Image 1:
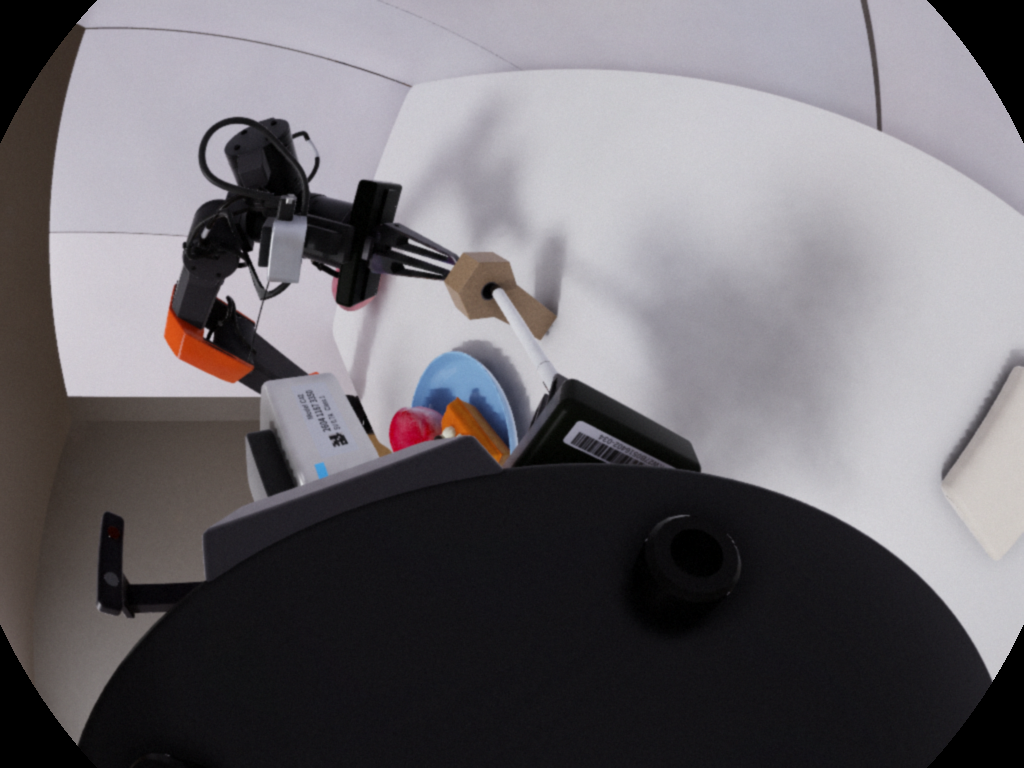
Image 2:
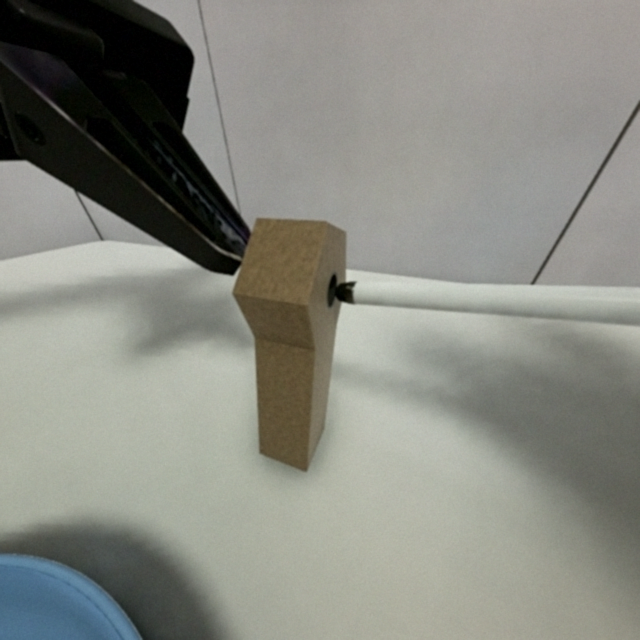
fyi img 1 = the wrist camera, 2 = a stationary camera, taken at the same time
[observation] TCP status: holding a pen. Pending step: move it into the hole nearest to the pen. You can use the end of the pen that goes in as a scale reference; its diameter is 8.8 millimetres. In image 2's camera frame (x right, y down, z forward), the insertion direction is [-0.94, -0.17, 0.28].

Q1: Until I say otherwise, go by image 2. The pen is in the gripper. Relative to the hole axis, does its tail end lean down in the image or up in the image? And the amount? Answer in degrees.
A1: 5 degrees up
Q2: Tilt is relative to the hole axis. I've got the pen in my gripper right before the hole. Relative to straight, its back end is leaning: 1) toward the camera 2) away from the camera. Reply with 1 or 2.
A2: 1
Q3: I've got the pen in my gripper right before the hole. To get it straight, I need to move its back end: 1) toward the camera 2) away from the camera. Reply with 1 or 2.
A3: 2
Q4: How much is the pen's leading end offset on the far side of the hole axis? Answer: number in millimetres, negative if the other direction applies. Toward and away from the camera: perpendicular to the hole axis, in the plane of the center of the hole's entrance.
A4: 4.4
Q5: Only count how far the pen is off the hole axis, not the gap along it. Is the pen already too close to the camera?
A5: No
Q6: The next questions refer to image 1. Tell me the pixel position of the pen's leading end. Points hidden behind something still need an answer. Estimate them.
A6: (494, 287)
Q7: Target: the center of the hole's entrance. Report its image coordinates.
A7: (489, 291)
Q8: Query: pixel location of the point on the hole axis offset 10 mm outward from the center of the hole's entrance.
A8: (497, 296)
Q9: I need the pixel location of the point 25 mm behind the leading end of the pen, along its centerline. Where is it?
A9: (505, 304)
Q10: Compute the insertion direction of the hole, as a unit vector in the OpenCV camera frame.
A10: [-0.55, -0.55, 0.63]
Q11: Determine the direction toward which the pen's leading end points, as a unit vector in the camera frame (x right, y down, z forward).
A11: [-0.34, -0.67, 0.66]
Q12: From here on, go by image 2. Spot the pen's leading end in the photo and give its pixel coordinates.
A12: (335, 292)
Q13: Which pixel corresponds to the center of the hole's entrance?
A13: (332, 290)
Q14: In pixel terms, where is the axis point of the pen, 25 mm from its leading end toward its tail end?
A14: (402, 295)
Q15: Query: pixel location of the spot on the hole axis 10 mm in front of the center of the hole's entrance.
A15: (358, 294)
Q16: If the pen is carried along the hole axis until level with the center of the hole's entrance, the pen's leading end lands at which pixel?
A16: (335, 292)
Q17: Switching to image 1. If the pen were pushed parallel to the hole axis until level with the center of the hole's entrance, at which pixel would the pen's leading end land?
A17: (494, 287)
